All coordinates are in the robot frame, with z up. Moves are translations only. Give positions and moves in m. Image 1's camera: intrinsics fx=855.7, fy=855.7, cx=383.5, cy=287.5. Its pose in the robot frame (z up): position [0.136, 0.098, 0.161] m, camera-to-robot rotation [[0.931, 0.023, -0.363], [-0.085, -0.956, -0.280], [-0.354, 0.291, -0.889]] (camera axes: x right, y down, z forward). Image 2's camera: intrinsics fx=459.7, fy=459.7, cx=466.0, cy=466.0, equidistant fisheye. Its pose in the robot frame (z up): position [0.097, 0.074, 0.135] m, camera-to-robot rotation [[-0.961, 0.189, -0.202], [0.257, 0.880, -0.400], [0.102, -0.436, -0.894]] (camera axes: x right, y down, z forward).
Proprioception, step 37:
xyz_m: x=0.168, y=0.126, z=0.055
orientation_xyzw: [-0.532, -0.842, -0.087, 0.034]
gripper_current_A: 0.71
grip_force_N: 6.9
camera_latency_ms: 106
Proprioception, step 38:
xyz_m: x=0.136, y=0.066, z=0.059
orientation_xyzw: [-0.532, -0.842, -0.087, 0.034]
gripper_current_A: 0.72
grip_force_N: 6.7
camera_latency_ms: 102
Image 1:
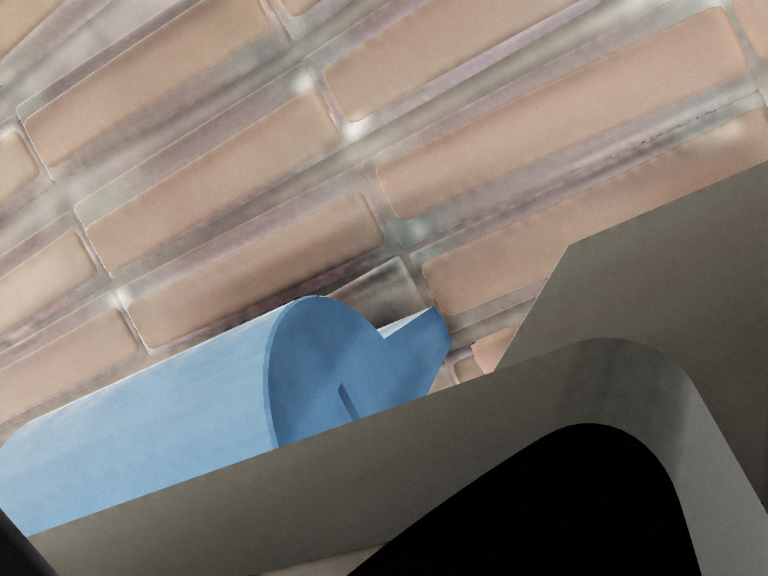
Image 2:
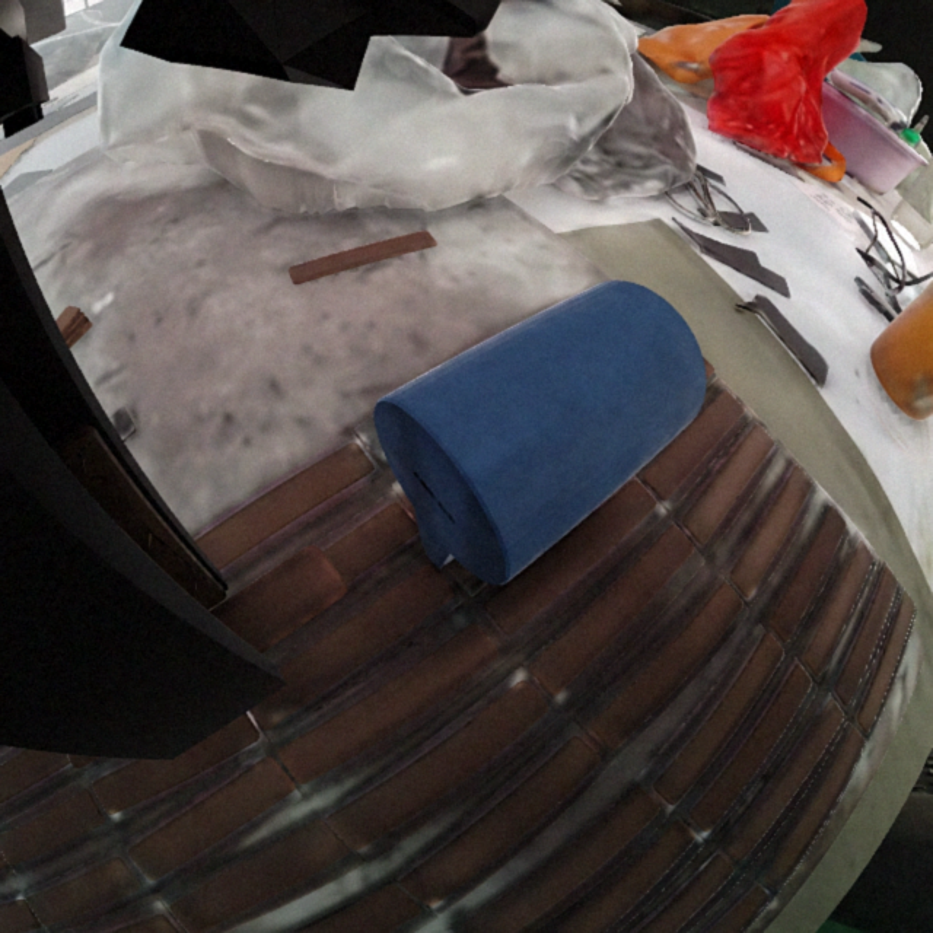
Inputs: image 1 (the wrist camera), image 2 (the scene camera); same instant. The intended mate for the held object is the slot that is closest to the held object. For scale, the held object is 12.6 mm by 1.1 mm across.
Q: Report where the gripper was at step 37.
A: x=0.168, y=0.126, z=0.055
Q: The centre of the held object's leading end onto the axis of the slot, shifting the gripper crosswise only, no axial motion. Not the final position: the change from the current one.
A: x=0.000, y=0.000, z=-0.002
